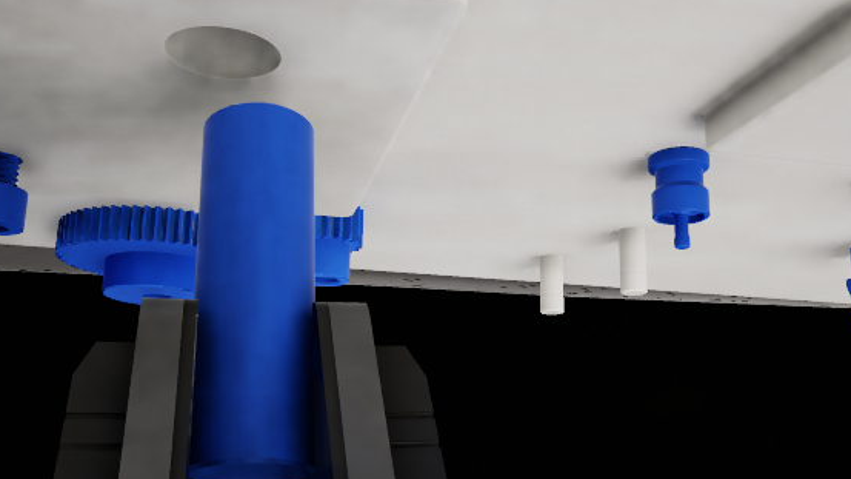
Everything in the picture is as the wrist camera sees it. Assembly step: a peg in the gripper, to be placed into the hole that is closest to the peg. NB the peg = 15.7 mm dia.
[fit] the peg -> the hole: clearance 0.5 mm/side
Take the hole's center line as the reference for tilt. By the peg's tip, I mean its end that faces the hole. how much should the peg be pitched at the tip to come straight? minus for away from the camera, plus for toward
+11°
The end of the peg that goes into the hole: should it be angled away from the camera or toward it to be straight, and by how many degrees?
Toward the camera, 11°
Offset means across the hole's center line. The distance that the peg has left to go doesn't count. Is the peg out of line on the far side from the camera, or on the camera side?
On the camera side, 1.7 mm.
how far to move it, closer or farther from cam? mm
farther, 1.7 mm
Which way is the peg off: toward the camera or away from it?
Toward the camera, 1.7 mm.
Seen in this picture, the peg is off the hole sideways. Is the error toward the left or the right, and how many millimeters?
Toward the right, 6.0 mm
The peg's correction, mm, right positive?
-6.0 mm
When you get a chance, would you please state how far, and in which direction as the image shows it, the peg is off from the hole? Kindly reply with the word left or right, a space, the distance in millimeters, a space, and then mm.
right 6.0 mm
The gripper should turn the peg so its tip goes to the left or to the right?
So the tip goes to the right.
